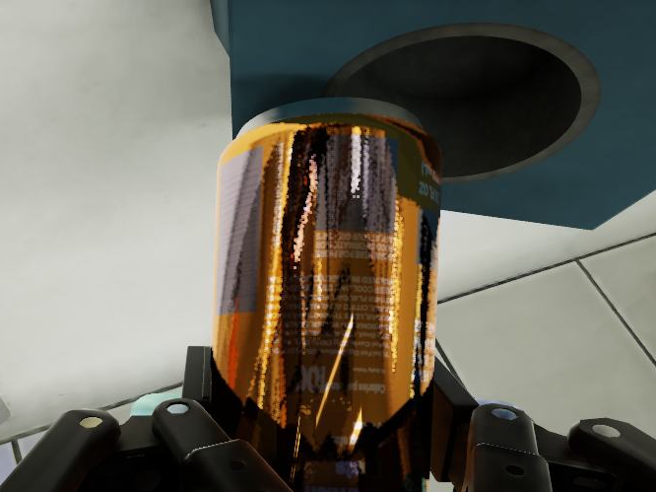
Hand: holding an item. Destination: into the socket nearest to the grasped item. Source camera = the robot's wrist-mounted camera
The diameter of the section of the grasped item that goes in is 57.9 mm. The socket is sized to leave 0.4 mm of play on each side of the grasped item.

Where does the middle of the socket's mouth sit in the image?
(444, 120)
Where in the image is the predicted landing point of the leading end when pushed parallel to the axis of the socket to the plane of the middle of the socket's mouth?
(330, 113)
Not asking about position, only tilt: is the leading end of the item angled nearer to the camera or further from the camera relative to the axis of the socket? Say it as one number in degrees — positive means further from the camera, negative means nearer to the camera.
-9
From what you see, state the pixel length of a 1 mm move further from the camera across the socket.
2.4
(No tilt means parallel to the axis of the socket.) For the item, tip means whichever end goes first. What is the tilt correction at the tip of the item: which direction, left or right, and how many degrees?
Right, 6°
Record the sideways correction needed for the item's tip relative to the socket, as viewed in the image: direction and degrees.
Right, 6°
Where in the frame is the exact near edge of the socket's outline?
(471, 35)
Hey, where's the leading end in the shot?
(326, 139)
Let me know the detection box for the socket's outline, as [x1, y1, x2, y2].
[330, 36, 581, 177]
